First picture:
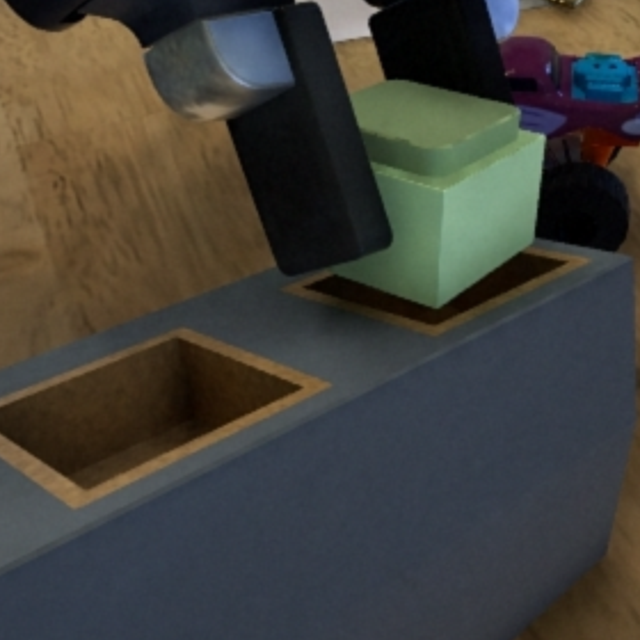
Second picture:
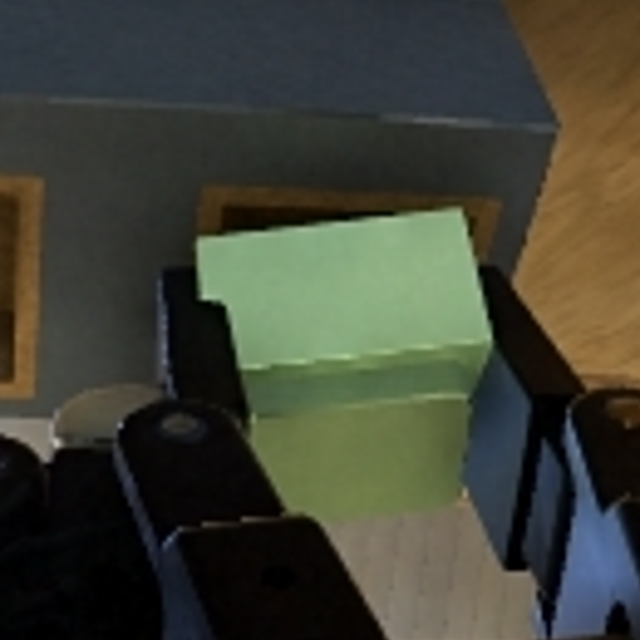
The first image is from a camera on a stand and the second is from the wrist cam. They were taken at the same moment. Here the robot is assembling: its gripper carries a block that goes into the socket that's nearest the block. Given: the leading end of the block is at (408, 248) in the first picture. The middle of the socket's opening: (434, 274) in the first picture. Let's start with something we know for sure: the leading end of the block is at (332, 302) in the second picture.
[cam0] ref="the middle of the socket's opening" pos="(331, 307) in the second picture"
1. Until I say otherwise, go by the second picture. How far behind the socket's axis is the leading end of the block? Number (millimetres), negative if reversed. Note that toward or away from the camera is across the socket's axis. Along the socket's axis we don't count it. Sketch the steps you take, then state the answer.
The second picture: leading end at (332, 302), socket at (331, 307)
The first picture: leading end at (408, 248), socket at (434, 274)
Let g be the gap along the axis, d the offset away from the second picture's camera, and s the offset to the right in the second picture
s ≈ 0.3 mm
In the second picture it looks -0.6 mm out along the axis: 0.68 g + 0.73 d = -0.6
In the first picture it looks 4.9 mm out along the axis: 0.94 g - 0.16 d + 0.29 s = 4.9
Solving: g = 4.3 mm, d = -4.8 mm
Answer: -4.8
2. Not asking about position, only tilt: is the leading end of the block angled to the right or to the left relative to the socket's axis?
right
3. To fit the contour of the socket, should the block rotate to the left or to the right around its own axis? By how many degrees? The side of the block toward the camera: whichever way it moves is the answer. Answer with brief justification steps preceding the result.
Across its leading end, its midline runs from (207, 316) to (456, 288)
Matched to the socket, that would run from (208, 300) to (452, 305)
So it's rolled about 12° to the left
Answer: 12° right
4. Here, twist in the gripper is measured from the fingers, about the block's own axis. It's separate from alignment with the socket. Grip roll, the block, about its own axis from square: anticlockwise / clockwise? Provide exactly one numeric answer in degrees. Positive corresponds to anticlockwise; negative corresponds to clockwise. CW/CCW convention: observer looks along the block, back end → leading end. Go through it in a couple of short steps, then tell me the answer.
Across its leading end, its midline runs from (207, 316) to (456, 288)
Square in the fingers, that would run from (207, 304) to (454, 300)
So it's rolled about 9° anticlockwise
Answer: 9
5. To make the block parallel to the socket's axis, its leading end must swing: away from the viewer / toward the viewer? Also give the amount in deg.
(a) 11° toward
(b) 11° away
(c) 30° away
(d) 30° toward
b
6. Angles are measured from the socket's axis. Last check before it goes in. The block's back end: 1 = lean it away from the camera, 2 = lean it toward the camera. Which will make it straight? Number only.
2
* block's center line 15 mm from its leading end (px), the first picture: (412, 163)
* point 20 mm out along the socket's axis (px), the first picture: (422, 157)
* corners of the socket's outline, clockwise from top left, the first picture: (301, 287), (435, 234), (570, 261), (434, 326)
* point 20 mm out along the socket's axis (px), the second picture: (351, 419)
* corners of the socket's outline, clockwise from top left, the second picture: (222, 203), (477, 216), (424, 397), (195, 390)
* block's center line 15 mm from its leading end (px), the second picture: (347, 402)
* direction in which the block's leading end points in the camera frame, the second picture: [0.01, -0.77, 0.64]
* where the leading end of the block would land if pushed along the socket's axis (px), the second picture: (328, 280)
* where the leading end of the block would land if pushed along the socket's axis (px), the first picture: (410, 272)
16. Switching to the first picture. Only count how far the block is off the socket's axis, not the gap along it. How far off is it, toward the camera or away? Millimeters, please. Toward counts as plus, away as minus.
-2.6 mm
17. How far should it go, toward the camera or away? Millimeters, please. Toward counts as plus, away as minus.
+2.6 mm
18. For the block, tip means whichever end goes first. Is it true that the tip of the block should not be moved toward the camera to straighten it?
No
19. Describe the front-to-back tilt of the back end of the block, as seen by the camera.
Leaning toward the camera
